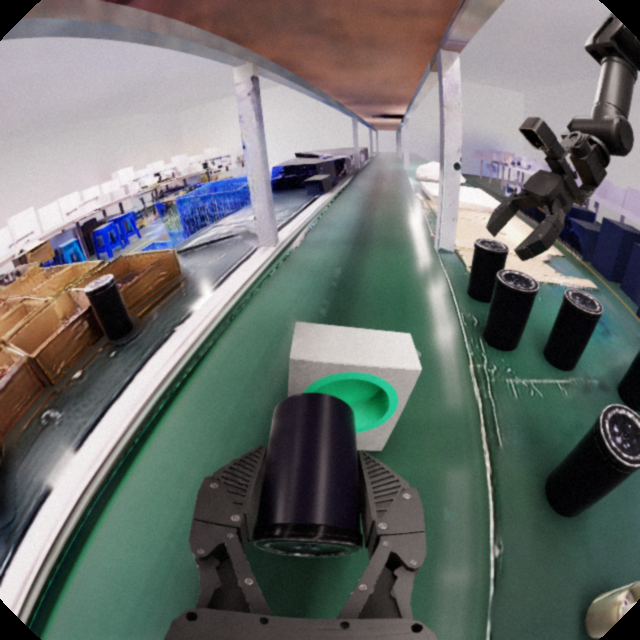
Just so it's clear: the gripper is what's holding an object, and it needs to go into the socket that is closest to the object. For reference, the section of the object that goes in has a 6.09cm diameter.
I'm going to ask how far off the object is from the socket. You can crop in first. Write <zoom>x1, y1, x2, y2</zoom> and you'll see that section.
<zoom>220, 300, 500, 580</zoom>
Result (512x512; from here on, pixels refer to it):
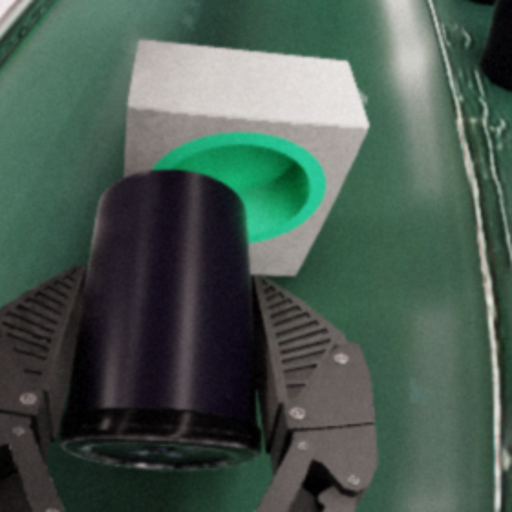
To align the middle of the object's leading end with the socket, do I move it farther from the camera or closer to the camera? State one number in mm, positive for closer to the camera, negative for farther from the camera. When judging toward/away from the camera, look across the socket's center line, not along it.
-2
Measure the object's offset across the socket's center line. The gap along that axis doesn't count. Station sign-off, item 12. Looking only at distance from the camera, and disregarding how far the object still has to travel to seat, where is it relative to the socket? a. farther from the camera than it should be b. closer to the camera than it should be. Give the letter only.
b
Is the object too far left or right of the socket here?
left
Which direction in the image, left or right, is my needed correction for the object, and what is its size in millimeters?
Right, 27 mm
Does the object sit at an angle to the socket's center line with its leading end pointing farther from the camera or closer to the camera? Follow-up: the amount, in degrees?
Closer, 1°
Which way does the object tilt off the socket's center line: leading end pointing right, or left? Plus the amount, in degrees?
0°
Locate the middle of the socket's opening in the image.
(235, 195)
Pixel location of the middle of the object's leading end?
(172, 215)
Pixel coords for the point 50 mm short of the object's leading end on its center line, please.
(166, 326)
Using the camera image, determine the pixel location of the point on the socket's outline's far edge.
(232, 236)
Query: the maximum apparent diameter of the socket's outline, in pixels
149 px
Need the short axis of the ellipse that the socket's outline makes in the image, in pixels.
92 px
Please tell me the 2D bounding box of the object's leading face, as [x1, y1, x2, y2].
[98, 168, 246, 254]
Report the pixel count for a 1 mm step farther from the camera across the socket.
1.4
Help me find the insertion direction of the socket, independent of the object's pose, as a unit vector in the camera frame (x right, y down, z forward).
[0.03, -0.57, 0.82]
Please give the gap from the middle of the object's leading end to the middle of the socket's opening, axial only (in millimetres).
13 mm
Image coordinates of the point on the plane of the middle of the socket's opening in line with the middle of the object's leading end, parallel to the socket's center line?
(173, 192)
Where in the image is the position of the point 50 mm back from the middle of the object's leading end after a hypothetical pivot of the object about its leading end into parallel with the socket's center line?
(165, 326)
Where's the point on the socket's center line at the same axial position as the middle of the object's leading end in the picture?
(236, 219)
